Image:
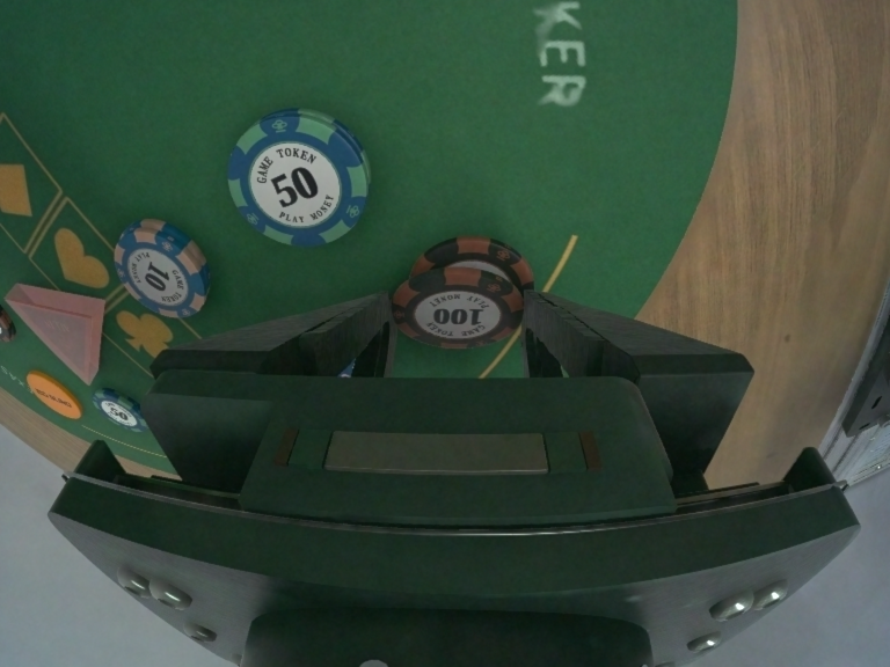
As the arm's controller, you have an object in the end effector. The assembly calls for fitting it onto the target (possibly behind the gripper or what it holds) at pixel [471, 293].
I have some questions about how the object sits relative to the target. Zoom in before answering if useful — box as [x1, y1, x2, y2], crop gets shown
[350, 120, 610, 380]
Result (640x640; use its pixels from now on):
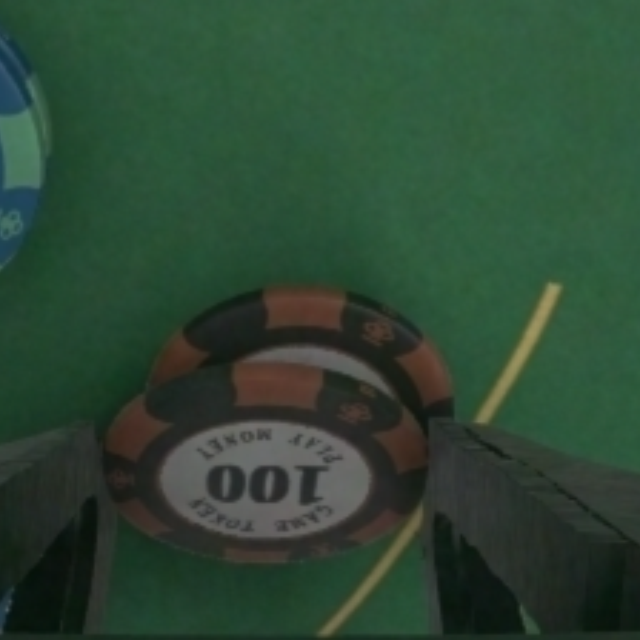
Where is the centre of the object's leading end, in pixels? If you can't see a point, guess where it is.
(265, 463)
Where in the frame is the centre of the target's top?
(299, 428)
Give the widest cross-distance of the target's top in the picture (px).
312 px
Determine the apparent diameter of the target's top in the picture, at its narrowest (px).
238 px
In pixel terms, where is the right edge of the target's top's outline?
(456, 428)
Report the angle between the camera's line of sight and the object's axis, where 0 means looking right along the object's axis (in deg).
55.4°
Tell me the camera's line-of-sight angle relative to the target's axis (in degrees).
40.6°
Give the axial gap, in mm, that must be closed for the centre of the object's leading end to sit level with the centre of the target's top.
6.6 mm
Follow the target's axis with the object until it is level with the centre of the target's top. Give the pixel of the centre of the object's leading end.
(266, 428)
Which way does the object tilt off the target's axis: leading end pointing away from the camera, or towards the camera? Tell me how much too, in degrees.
towards, 13.0°
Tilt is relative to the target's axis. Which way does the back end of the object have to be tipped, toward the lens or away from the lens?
Toward the lens
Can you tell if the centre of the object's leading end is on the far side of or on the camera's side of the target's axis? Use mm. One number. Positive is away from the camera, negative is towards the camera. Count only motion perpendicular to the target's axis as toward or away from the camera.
0.0
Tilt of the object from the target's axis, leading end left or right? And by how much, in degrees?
0.0°
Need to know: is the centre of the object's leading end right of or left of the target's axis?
left
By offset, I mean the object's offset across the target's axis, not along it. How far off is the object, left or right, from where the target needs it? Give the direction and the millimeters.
4.2 mm left
